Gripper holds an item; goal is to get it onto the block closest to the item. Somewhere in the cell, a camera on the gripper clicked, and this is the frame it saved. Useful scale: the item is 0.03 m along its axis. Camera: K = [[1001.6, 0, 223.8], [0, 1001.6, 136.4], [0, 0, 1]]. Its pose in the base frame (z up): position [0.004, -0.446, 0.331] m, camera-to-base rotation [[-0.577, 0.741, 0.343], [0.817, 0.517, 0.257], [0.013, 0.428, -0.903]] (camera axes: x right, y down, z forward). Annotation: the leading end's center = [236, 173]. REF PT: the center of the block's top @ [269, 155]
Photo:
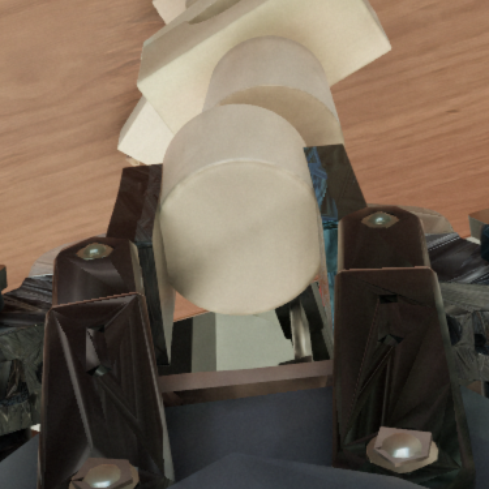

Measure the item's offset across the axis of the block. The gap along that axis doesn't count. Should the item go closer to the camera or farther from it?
Farther
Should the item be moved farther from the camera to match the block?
Yes
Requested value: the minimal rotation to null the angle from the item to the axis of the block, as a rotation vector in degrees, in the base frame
[-3, 5, 0]
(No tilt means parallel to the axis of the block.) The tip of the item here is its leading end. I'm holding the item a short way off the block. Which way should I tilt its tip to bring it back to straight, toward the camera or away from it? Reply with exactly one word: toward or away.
toward
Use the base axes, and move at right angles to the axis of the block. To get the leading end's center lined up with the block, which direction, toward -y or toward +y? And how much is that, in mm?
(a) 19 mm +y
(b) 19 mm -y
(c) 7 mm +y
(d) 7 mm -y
c
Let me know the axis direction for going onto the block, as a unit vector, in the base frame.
[0.00, 0.00, -1.00]
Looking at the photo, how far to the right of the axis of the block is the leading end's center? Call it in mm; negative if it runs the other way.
-7
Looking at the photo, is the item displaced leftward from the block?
Yes
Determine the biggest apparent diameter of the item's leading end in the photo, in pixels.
150
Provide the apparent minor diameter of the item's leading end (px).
138
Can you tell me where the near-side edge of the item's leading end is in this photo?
[229, 102]
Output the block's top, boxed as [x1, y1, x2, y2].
[193, 85, 345, 221]
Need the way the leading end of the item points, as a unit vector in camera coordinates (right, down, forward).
[-0.02, -0.33, 0.94]
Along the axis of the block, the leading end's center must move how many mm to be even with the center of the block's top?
13 mm
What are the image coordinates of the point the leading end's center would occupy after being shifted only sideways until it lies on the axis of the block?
[272, 186]
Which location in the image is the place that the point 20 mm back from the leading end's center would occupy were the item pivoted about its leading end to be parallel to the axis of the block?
[239, 227]
